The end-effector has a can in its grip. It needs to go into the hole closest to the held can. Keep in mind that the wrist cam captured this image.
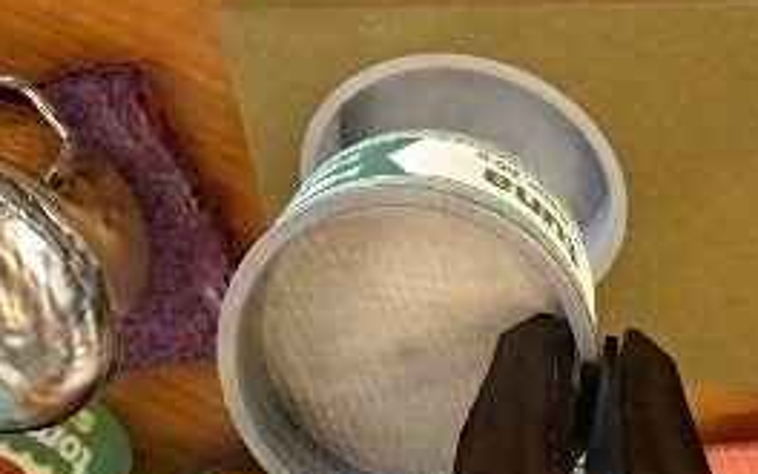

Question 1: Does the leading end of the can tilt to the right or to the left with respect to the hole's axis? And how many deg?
0 deg
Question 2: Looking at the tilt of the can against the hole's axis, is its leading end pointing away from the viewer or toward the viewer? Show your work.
If it were straight, the can would be seen about 45° from end-on
It's seen about 29° from end-on
Its back end leans 45 - 29 = 16° toward the viewer, so its leading end points away from the viewer
Final answer: Away
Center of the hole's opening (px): x=458, y=198
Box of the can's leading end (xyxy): [277, 127, 592, 423]
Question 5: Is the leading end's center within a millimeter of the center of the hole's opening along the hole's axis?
No
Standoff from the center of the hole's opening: 25.9 mm
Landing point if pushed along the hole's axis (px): x=457, y=198
